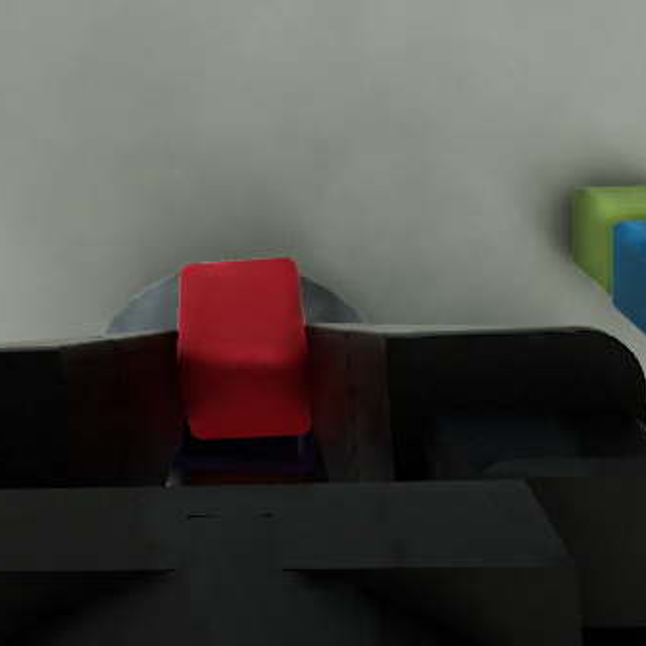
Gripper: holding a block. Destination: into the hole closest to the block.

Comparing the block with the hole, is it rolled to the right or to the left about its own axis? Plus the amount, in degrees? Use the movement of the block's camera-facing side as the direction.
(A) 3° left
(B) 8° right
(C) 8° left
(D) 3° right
D
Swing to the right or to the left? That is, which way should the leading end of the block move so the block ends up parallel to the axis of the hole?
left
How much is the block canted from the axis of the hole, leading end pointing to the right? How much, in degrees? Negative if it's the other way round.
5
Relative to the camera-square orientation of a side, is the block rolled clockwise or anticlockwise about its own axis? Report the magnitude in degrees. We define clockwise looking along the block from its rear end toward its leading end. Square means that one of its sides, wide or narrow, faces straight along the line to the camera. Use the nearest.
clockwise, 3°
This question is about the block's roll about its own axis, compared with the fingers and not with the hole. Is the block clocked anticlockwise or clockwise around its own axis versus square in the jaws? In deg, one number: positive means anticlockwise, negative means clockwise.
1
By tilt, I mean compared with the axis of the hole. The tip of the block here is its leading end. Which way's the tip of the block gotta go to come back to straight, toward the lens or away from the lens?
Away
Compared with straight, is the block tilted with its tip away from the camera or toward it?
It's tilted with its tip toward the camera.
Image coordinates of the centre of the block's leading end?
(248, 384)
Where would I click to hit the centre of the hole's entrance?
(240, 394)
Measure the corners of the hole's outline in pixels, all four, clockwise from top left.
(184, 336), (297, 340), (304, 461), (174, 455)
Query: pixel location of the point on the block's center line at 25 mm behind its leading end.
(240, 309)
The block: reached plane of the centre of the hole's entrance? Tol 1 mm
no
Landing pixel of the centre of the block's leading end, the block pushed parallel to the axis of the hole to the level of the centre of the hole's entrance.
(248, 396)
